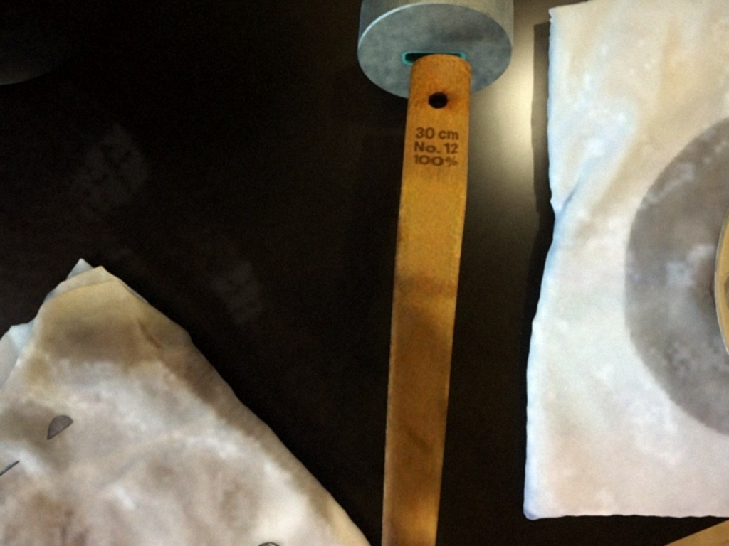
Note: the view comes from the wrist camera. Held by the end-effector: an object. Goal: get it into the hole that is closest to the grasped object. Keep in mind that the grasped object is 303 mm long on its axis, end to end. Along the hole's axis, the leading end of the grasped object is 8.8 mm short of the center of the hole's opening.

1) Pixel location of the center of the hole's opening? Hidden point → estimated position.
(433, 59)
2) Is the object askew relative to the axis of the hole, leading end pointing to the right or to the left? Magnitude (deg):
Right, 1 degree
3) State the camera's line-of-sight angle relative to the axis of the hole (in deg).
54 degrees
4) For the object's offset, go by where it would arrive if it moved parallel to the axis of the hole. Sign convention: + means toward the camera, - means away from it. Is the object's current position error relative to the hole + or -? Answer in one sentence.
The error is +.
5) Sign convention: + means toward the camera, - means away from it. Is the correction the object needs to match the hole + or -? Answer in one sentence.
The correction is -.
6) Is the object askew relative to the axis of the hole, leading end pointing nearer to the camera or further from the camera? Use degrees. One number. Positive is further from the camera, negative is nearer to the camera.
5
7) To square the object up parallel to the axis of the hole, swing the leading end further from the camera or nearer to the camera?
Nearer
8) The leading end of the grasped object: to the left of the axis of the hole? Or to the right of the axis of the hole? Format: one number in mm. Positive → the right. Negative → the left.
3.0
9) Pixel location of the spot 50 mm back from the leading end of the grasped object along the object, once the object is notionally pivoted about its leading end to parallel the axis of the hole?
(435, 184)
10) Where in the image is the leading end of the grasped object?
(441, 60)
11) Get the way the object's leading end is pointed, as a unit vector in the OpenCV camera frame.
[0.10, -0.95, 0.30]
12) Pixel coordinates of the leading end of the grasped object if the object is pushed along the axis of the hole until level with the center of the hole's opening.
(442, 39)
